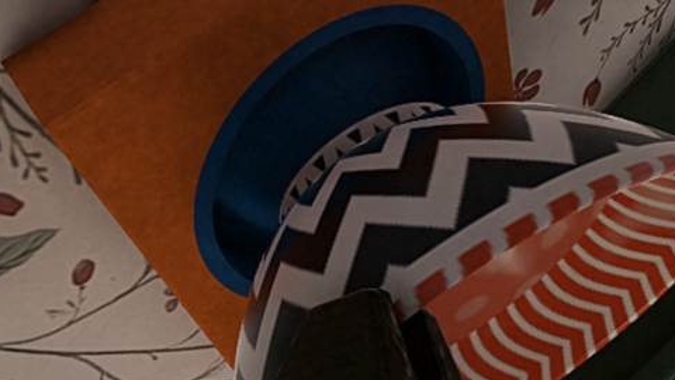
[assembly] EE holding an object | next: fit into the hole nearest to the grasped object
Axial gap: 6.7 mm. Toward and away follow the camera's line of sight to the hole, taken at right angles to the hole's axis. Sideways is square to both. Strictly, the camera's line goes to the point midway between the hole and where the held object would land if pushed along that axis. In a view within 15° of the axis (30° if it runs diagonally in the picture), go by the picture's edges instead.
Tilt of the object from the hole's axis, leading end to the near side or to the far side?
Near side
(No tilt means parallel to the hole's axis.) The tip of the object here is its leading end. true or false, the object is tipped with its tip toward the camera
true
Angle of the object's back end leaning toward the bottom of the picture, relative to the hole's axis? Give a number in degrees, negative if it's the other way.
10
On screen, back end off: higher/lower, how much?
Lower, 10°
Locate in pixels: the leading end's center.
x=370, y=177
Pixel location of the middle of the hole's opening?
x=351, y=167
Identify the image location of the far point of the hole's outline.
x=412, y=225
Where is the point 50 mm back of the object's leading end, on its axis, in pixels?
x=492, y=352
